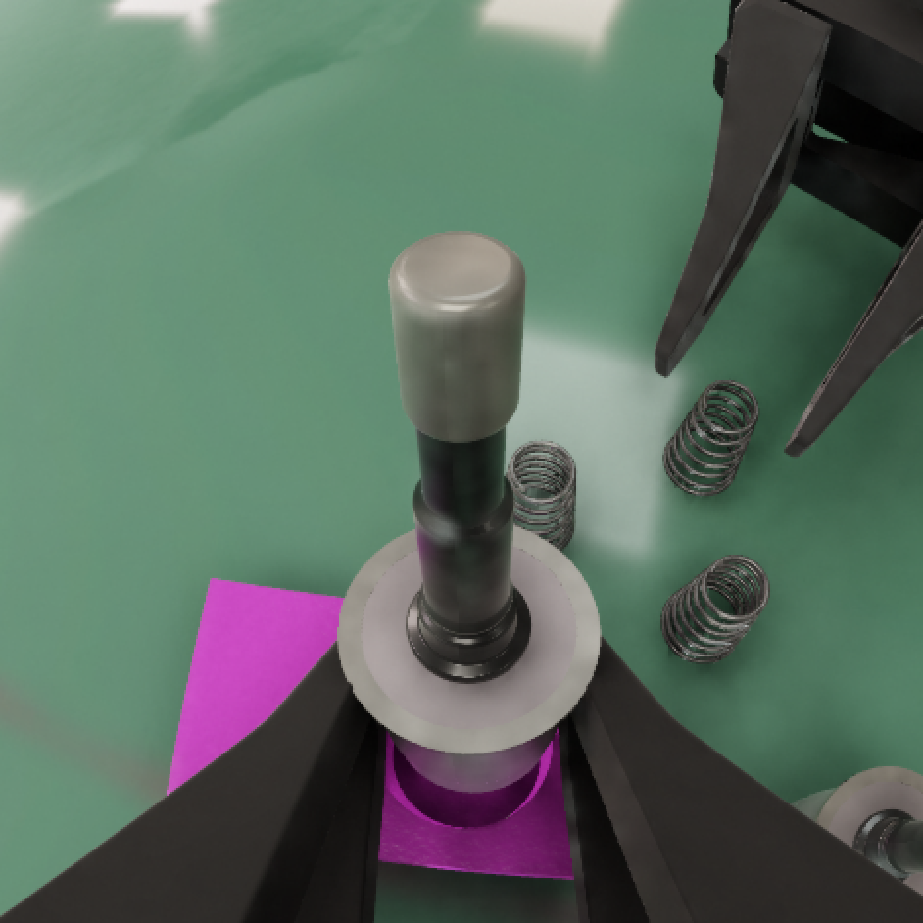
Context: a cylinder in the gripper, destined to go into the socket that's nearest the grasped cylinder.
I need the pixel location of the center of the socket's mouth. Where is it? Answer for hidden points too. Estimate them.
[462, 741]
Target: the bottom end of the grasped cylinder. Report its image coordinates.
[473, 717]
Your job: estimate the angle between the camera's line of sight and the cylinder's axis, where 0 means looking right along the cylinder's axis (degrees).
19°
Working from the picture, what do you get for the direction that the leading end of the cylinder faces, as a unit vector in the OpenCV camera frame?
[-0.04, 0.67, 0.74]
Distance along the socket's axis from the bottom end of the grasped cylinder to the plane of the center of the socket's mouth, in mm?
Can't tell exactly from nearly end-on: about 0 to 13 mm. A look from the side would settle it.
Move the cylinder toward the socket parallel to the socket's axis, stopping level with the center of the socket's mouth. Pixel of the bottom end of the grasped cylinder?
[473, 726]
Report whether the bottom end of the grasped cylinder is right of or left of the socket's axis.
right
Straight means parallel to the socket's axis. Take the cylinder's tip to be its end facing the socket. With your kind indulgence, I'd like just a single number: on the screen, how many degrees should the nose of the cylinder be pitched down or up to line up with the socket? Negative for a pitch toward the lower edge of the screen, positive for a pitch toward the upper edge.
+11°
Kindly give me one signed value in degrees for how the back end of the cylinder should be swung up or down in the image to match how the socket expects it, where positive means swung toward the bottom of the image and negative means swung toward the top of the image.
+11°
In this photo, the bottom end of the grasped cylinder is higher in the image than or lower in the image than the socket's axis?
higher
